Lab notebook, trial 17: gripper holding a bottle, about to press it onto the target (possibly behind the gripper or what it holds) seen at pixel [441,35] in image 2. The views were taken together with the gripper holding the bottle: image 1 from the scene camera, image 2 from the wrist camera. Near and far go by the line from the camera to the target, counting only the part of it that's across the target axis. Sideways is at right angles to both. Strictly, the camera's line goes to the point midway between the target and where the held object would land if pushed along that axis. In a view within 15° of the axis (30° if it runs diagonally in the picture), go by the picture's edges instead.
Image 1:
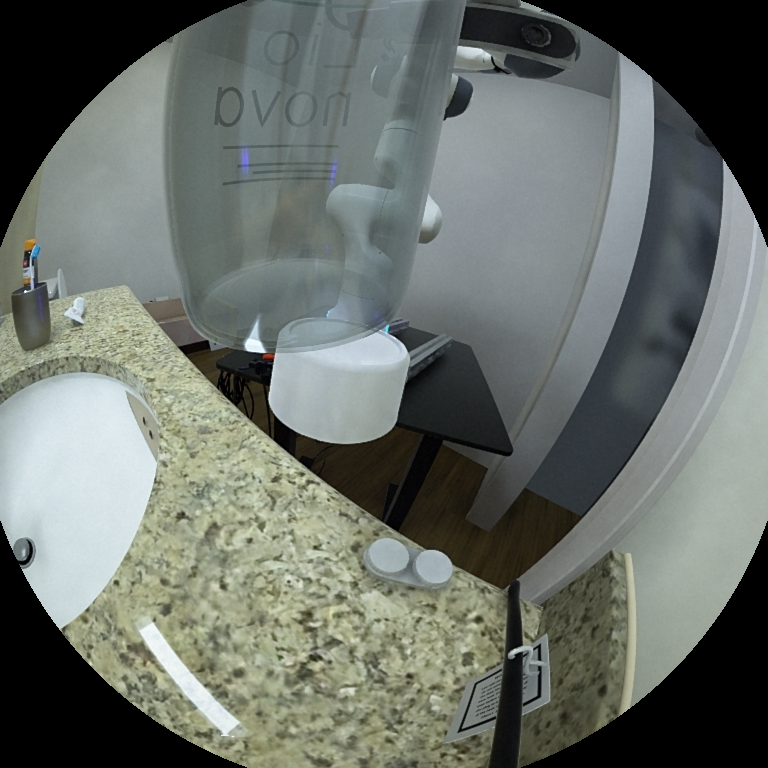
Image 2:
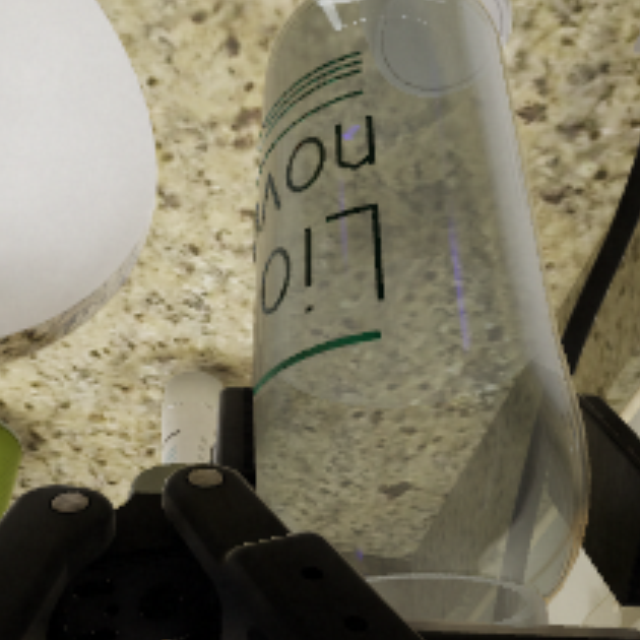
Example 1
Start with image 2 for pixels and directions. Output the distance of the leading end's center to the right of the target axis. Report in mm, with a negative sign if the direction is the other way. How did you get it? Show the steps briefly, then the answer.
Leading end at (379, 64), target at (441, 35)
Gap along the axis ≈ 7.4 mm
Pushed straight on, it lands at (377, 50)
Its miss has a component of 66.5 px to the left
Scale that way ≈ 4.27 px/mm
Offset = 66.5 / 4.27 = 15.6 mm
Answer: -15.6

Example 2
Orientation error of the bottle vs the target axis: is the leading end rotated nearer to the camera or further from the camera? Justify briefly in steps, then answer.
If it were straight, the bottle would be seen about 26° from end-on
It's seen about 41° from end-on
Its back end leans 41 - 26 = 15° further from the camera, so its leading end points nearer to the camera
Answer: nearer

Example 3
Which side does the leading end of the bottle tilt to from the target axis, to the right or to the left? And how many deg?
right, 5 deg

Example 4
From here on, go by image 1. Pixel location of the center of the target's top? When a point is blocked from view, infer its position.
(346, 336)

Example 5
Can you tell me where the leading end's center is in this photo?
(294, 294)

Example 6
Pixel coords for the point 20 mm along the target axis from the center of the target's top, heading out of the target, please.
(364, 258)

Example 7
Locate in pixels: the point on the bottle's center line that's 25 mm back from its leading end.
(296, 196)

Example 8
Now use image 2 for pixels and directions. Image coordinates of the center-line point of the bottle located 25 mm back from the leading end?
(385, 139)

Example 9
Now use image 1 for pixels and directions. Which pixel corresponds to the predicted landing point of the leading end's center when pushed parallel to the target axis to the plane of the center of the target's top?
(291, 322)
